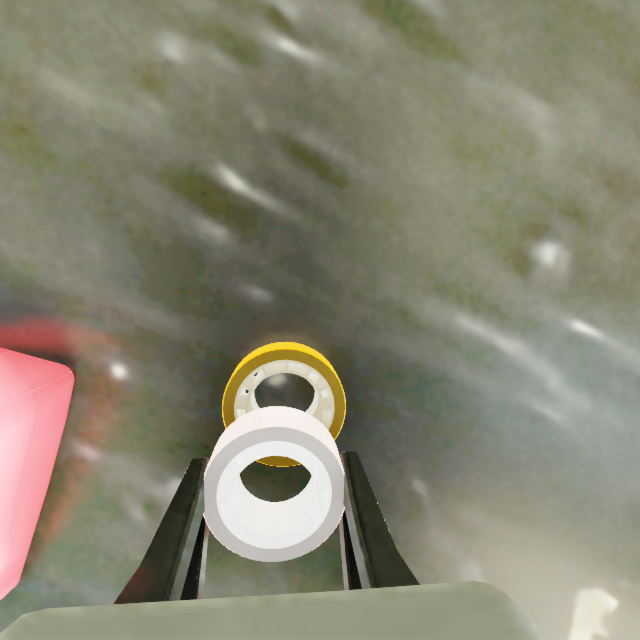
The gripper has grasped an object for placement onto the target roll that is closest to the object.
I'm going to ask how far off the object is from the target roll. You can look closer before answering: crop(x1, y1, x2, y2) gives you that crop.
crop(40, 250, 430, 640)
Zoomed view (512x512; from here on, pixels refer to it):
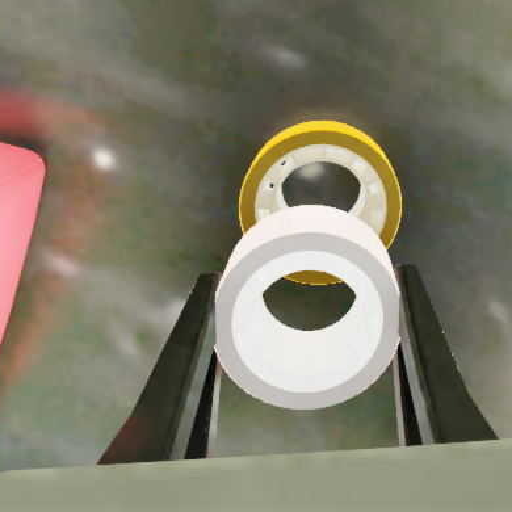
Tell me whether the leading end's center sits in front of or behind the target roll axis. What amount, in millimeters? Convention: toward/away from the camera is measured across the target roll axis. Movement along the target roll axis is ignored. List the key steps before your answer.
Leading end at x=310, y=285, target roll at x=321, y=208
Gap along the axis ≈ 2.3 mm
Pushed straight on, it lands at x=310, y=281
Its miss has a component of 72.7 px away from the viewer
Scale that way ≈ 3.62 px/mm
Offset = 72.7 / 3.62 = 20.1 mm
So: behind, 20.1 mm
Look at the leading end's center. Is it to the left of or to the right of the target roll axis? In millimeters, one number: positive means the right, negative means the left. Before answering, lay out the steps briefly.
Leading end at x=310, y=285, target roll at x=321, y=208
Gap along the axis ≈ 2.3 mm
Pushed straight on, it lands at x=310, y=281
Its miss has a component of 9.5 px to the left
Scale that way ≈ 3.8 px/mm
Offset = 9.5 / 3.8 = 2.5 mm
So: -2.5
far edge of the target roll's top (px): x=319, y=286
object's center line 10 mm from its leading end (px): x=309, y=305
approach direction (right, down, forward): [-0.09, -0.12, 0.99]
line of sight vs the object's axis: 28°
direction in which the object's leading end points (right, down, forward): [-0.09, -0.12, 0.99]
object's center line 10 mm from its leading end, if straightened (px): x=309, y=306
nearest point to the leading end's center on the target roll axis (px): x=321, y=211
